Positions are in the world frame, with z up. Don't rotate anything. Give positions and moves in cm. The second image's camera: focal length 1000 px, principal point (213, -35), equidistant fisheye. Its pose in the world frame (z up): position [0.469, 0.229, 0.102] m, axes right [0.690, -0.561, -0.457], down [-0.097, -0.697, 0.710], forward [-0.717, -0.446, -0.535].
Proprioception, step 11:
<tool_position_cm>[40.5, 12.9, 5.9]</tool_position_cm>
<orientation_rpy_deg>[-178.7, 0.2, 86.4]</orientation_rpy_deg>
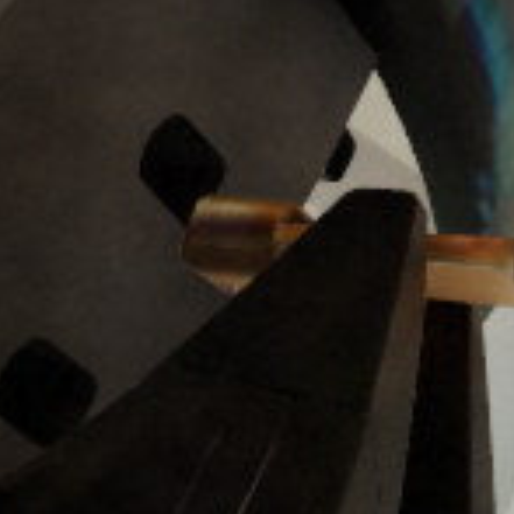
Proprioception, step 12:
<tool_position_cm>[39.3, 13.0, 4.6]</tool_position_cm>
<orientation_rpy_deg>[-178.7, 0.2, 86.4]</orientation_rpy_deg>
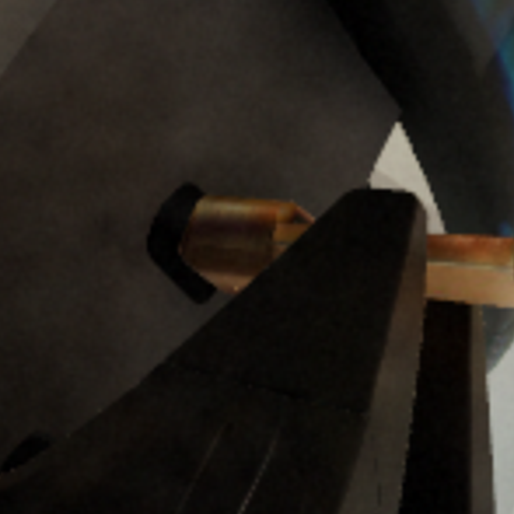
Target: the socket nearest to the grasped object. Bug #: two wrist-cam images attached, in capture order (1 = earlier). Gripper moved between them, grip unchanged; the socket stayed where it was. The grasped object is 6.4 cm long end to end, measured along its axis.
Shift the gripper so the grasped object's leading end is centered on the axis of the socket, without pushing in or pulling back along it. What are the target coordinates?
[39.3, 13.0, 4.6]

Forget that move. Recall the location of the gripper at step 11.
[40.5, 12.9, 5.9]
